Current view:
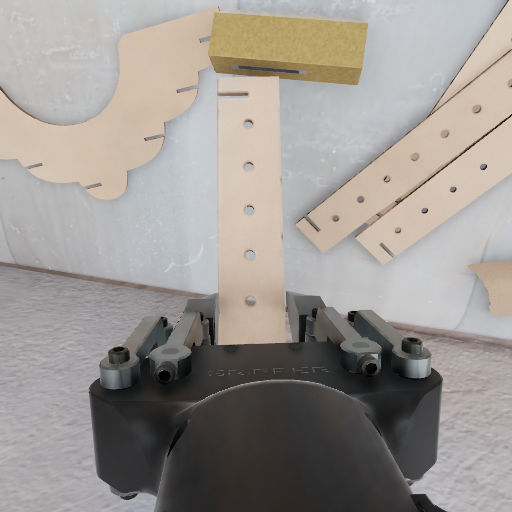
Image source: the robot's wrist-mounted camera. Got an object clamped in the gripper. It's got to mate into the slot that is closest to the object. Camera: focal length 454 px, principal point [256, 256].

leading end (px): [247, 78]
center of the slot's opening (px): [268, 69]
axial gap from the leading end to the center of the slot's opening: 8.7 mm
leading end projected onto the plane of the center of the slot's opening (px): [250, 63]

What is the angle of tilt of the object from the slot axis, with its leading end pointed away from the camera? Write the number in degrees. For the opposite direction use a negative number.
6

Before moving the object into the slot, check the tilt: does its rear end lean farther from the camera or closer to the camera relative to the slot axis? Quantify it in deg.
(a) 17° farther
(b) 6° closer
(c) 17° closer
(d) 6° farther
b

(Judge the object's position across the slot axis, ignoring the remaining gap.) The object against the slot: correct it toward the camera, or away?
away

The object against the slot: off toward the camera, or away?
toward the camera

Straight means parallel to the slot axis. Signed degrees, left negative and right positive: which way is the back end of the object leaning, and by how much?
+9°

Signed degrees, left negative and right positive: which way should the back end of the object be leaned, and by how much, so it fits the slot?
-9°

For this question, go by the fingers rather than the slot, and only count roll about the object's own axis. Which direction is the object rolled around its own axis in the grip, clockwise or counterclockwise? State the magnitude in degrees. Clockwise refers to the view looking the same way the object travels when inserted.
counterclockwise, 3°
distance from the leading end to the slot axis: 11.2 mm
